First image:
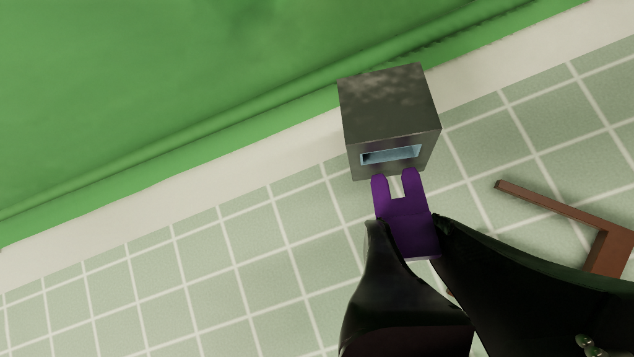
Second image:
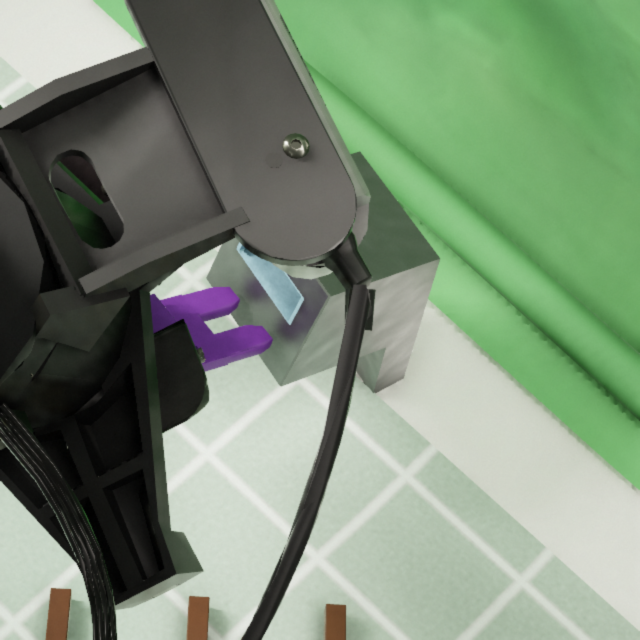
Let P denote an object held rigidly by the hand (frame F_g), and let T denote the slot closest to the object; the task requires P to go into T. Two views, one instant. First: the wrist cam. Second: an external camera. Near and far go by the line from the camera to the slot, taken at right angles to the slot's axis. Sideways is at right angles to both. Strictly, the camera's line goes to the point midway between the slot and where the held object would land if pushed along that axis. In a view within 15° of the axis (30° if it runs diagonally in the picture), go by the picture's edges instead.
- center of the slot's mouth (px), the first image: (389, 155)
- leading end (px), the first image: (392, 171)
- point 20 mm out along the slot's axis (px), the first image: (397, 192)
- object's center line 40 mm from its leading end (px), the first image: (408, 244)
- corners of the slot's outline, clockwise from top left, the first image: (362, 154), (419, 144), (415, 156), (363, 164)
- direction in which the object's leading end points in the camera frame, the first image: [-0.04, -0.88, 0.46]
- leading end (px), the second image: (250, 316)
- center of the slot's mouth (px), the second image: (269, 273)
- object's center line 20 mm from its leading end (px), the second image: (194, 332)
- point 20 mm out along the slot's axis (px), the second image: (212, 292)
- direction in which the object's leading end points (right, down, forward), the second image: [0.76, -0.23, 0.61]
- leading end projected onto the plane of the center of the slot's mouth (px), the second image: (256, 314)
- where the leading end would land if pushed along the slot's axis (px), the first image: (392, 168)
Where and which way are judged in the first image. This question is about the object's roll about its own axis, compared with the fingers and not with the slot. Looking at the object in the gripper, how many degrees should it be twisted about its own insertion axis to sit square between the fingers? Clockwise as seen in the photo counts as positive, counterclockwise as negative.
21°
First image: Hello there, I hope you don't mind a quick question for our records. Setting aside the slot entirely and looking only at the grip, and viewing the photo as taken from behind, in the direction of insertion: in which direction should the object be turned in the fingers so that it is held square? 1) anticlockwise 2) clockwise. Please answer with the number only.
2
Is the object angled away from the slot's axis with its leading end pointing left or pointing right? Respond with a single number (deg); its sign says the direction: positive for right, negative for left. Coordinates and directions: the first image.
0
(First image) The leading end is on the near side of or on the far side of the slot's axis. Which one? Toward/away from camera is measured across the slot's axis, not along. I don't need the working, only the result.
far side
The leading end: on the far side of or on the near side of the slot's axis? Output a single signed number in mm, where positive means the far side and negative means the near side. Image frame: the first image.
16.7
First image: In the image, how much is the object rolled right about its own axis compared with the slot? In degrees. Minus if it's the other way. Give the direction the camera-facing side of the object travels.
-8
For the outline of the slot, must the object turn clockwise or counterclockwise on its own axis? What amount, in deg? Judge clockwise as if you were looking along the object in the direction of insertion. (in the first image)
clockwise, 8°
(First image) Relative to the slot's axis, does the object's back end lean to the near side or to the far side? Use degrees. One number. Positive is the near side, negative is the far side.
4
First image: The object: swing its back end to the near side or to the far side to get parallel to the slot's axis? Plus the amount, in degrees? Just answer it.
far side, 4°
